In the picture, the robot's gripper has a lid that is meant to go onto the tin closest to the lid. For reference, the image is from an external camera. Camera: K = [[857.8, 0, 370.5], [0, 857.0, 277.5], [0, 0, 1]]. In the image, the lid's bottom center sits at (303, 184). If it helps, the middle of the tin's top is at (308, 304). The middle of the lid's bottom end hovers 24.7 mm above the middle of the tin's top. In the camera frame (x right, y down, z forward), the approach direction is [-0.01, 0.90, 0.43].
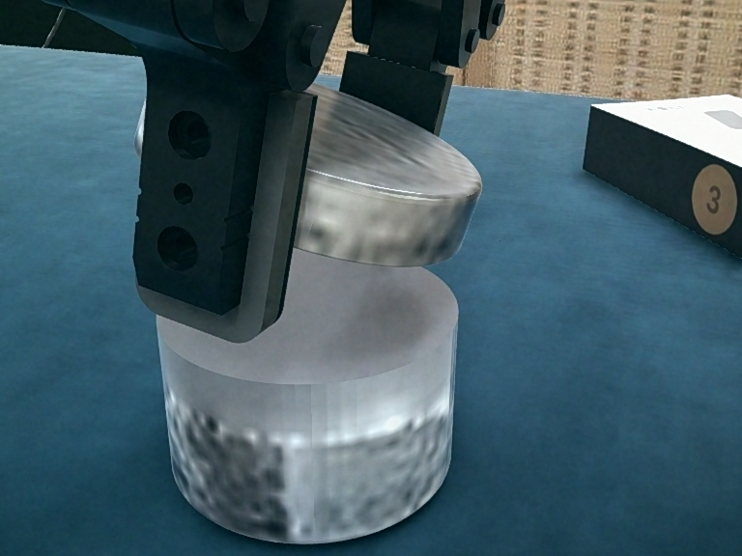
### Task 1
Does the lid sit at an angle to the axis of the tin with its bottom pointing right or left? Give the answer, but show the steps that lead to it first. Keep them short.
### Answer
Bottom at (303, 184)
10 mm back along its center line: (320, 133)
If it were straight, that would be at (302, 131)
The difference has a component of 18.2 px right
At about 5.64 px/mm, that's 18.2 / 5.64 = 3.2 mm
Its tail end leans asin(3.2 / 10) = 19° that way, so its bottom points left
So: Left

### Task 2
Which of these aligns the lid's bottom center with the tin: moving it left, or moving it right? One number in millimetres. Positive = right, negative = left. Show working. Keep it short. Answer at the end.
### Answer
Bottom at (303, 184), tin at (308, 304)
Gap along the axis ≈ 24.7 mm
Pushed straight on, it lands at (307, 305)
Its miss has a component of 1.5 px left
Scale that way ≈ 5.14 px/mm
Offset = 1.5 / 5.14 = 0.3 mm
So: +0.3
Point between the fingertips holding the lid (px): (299, 260)
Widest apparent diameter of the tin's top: 301 px
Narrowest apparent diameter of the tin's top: 138 px
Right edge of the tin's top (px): (457, 299)
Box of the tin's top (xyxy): [157, 245, 458, 385]
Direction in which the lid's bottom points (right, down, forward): [-0.33, 0.86, 0.38]
